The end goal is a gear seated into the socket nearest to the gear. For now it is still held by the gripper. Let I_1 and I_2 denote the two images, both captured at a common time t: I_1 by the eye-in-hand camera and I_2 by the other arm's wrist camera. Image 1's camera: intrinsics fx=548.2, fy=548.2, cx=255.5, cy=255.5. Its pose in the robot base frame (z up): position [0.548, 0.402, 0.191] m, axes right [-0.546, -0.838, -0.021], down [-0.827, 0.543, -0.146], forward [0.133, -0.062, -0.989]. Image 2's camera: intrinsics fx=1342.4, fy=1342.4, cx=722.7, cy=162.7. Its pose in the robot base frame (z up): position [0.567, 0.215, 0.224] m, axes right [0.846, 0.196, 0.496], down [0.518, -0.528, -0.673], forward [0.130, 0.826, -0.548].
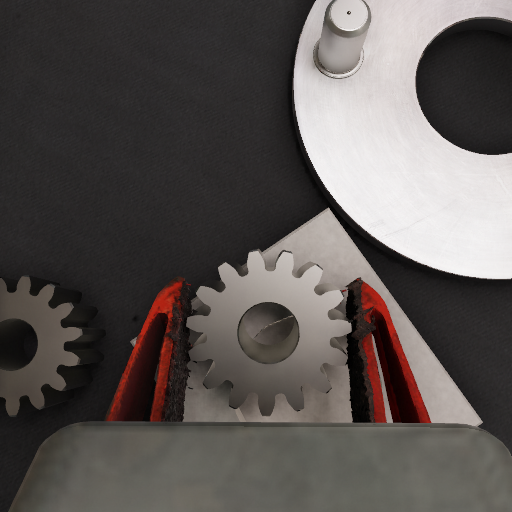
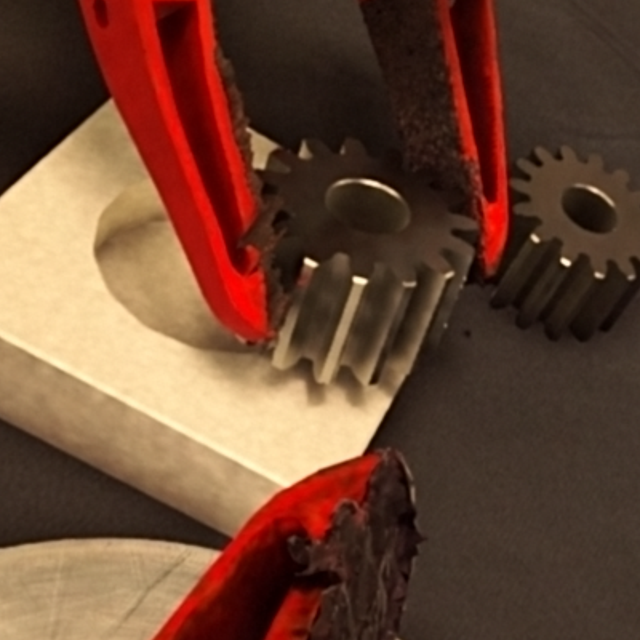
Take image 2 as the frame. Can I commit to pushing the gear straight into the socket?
Not yet. Swing the gear's back end 7 deg right and 7 deg toward the camera, pivoting on its leading end. Move the gear 23.2 mm left and 5.2 mm away from the camera. Then guide it straight in.

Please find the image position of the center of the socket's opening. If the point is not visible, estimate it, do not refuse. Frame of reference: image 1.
(307, 389)

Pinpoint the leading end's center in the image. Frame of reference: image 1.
(269, 319)

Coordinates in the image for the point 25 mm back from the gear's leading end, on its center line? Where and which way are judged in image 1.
(268, 332)

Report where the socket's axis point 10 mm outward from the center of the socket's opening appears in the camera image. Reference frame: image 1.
(309, 392)

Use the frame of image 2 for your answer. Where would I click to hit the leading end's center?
(332, 307)

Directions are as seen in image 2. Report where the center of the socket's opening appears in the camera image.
(218, 258)

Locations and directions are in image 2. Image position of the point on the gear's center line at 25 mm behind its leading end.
(367, 207)

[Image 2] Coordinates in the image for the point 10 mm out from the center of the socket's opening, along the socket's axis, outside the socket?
(233, 224)

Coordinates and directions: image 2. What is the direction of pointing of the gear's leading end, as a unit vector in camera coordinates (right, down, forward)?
[-0.40, 0.78, 0.48]

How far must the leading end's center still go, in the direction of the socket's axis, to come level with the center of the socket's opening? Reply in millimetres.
5.7 mm

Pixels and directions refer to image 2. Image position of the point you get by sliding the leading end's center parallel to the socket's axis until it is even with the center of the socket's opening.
(322, 325)

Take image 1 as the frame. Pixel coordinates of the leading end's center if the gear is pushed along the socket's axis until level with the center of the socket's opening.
(268, 320)

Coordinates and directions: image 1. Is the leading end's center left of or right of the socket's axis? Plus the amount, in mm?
left, 11.5 mm

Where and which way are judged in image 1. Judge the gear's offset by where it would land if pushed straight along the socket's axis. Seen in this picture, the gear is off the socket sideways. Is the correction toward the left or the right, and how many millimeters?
Toward the right, 11.5 mm
